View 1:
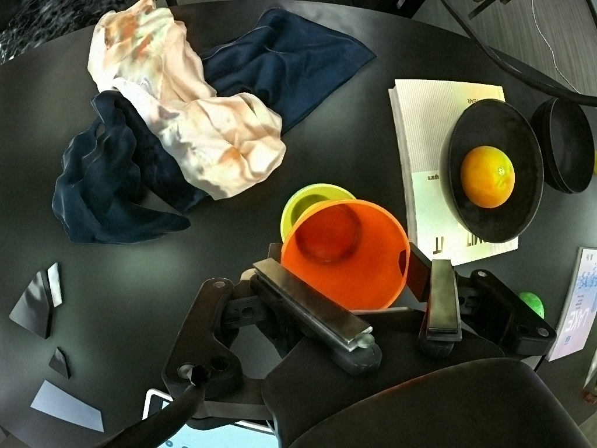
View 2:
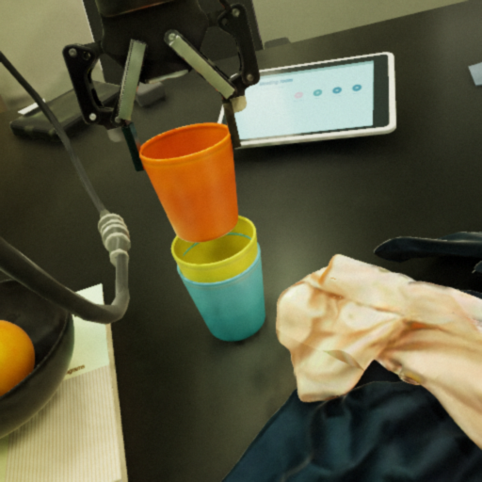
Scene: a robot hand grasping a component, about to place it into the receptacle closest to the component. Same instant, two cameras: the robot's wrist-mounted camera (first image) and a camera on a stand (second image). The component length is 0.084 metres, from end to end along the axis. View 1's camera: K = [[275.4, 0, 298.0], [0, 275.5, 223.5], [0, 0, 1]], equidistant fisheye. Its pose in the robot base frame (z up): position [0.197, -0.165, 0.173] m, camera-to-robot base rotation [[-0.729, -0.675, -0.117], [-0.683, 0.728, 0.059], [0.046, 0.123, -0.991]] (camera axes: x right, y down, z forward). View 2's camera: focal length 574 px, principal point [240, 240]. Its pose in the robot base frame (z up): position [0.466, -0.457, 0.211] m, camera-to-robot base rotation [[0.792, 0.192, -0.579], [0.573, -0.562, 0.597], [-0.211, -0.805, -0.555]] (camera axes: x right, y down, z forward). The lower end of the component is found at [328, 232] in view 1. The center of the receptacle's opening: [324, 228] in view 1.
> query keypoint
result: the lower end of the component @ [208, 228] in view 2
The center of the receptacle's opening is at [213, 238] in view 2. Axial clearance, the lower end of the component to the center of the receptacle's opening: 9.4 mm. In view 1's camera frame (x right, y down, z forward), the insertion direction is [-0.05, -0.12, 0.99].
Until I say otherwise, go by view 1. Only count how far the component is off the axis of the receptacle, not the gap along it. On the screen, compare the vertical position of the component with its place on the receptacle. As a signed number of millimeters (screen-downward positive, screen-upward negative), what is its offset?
+2.9 mm
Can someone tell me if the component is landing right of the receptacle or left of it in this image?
It's landing right of it.
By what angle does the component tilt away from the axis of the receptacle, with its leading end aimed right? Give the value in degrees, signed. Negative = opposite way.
+1
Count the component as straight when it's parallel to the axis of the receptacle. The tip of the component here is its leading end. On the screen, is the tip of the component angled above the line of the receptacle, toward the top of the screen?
Yes
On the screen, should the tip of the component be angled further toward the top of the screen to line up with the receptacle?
No
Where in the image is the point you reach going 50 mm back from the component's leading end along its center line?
[338, 250]
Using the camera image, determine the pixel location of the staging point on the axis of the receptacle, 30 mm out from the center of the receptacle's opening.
[329, 233]
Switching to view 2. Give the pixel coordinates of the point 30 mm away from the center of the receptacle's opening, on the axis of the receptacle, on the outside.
[204, 210]
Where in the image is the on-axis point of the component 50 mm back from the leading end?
[194, 177]
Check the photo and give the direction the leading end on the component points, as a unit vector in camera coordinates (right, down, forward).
[0.20, 0.85, 0.48]
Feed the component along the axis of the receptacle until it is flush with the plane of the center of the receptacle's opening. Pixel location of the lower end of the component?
[210, 237]
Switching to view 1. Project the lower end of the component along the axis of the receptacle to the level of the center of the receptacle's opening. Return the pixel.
[326, 231]
